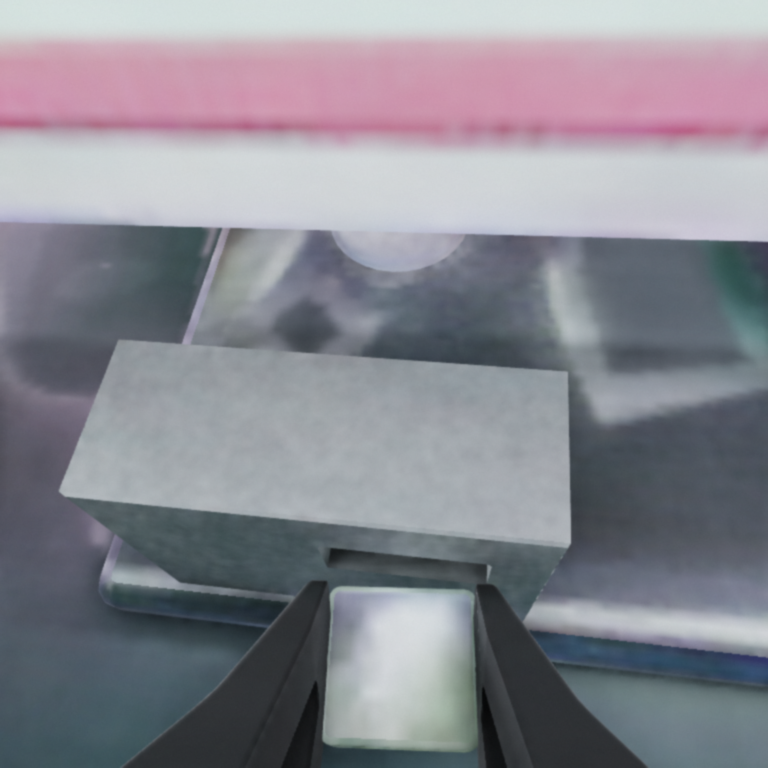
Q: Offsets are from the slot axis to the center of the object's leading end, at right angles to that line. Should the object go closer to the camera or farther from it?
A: Closer
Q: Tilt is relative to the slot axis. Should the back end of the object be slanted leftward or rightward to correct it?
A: It should be slanted leftward.
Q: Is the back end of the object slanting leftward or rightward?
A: It slants rightward.
